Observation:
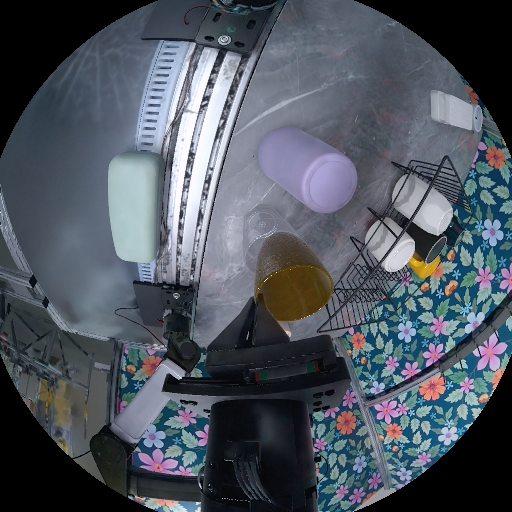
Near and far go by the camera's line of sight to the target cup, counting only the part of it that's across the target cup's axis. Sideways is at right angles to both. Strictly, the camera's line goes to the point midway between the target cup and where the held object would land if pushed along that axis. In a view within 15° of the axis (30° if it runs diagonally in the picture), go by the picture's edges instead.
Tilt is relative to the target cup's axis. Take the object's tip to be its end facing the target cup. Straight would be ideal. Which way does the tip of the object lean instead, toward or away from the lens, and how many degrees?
Away from the lens, 9°

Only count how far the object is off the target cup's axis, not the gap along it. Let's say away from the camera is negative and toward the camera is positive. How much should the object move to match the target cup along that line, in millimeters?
-18.7 mm

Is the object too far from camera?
No

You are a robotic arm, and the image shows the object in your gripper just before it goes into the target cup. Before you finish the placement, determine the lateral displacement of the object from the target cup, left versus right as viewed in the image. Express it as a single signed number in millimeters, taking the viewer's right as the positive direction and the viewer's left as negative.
+10.9 mm

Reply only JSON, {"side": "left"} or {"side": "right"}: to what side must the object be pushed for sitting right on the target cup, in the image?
{"side": "left"}

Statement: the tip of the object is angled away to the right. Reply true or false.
true

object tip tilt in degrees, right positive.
4

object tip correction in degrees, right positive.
-4
